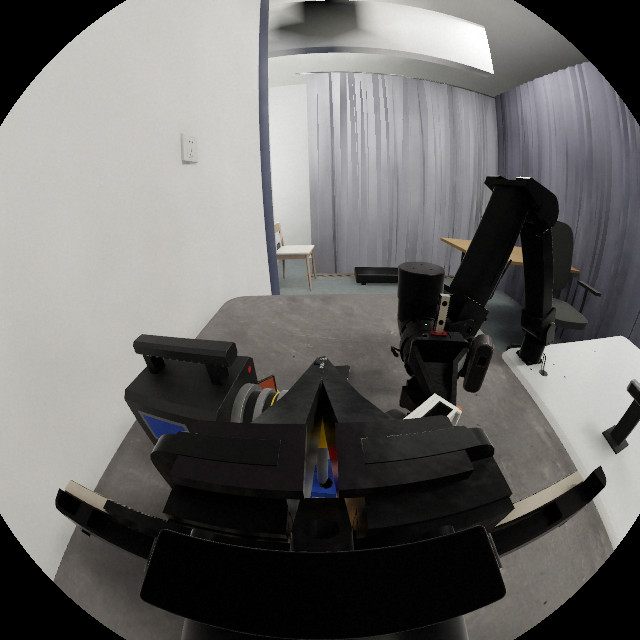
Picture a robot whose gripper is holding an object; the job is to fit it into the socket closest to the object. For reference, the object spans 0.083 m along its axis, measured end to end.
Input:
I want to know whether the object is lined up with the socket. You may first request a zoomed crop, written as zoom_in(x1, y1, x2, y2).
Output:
zoom_in(280, 420, 380, 520)
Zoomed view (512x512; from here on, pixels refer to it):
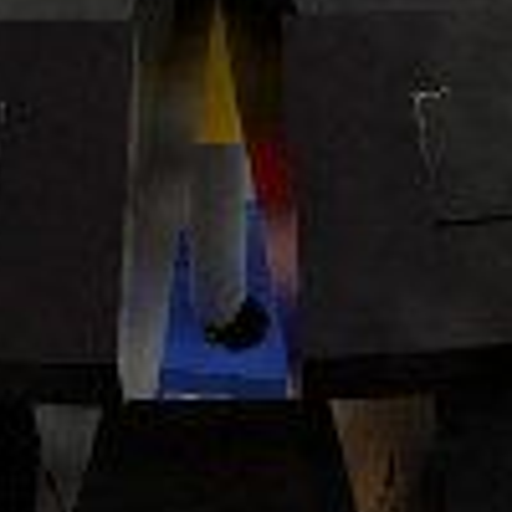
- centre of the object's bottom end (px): (217, 315)
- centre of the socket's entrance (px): (235, 323)
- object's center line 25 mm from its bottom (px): (215, 220)
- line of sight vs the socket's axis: 25.9°
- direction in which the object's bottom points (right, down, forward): [0.02, 0.90, 0.43]
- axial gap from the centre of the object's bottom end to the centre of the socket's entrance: 1.0 mm
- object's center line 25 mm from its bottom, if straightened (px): (212, 228)
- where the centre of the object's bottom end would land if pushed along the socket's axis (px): (217, 318)
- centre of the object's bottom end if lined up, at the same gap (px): (235, 320)
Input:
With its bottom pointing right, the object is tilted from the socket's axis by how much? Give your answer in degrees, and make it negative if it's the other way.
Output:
-0.9
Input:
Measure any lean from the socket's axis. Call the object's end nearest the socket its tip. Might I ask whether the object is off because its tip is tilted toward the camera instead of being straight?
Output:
Yes
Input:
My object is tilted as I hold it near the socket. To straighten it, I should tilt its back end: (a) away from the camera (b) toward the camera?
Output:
b
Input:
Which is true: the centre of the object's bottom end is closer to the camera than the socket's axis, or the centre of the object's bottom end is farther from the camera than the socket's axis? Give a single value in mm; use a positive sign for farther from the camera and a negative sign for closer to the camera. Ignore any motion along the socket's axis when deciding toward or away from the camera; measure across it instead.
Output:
0.8
